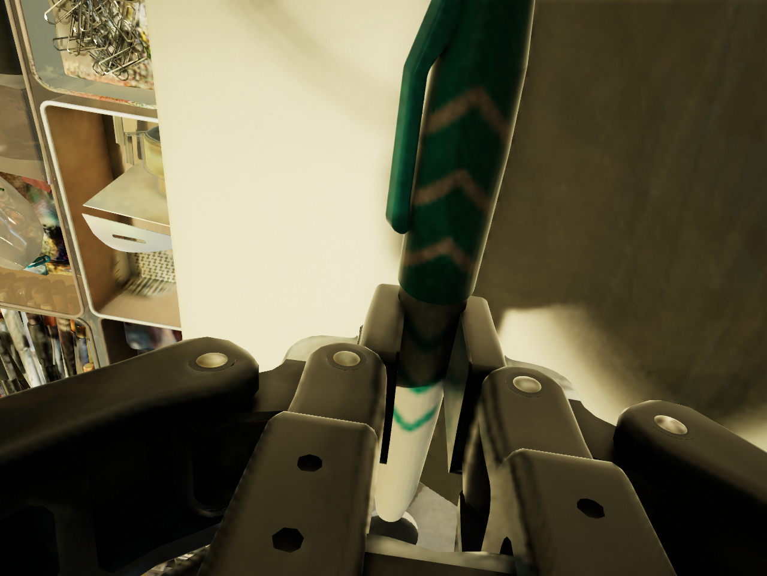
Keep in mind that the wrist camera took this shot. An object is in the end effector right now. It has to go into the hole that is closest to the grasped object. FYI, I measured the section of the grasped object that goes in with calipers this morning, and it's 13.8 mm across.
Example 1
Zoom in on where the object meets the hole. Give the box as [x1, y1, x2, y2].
[230, 316, 490, 576]
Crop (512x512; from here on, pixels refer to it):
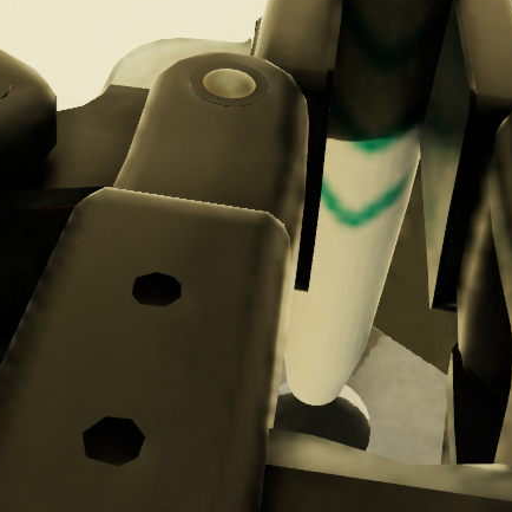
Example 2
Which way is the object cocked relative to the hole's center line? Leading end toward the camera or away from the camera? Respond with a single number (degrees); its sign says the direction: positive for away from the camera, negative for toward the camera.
5
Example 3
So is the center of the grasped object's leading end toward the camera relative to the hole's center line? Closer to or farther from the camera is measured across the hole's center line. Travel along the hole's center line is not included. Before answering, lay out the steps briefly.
Leading end at x=314, y=379, hole at x=310, y=429
Gap along the axis ≈ 2.3 mm
Pushed straight in, it lands at x=316, y=389
Its miss has a component of 38.4 px away from the camera
Scale that way ≈ 6.1 px/mm
Offset = 38.4 / 6.1 = 6.3 mm
So: No
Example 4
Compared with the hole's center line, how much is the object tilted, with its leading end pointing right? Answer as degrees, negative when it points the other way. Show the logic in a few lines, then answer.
Leading end at x=314, y=379
50 mm back along its center line: x=360, y=153
If it were straight, that would be at x=271, y=137
The difference has a component of 83.7 px right
At about 8.07 px/mm, that's 83.7 / 8.07 = 10.4 mm
Its back end leans asin(10.4 / 50) = 12° that way, so its leading end points left
So: -12
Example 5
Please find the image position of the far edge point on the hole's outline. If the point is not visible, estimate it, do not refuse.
x=300, y=377
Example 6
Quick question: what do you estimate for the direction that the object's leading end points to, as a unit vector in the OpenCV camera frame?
[-0.10, 0.80, 0.59]
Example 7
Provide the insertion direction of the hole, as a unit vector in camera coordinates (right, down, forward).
[0.12, 0.83, 0.55]
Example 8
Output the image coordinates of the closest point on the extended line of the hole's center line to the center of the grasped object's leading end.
x=308, y=420
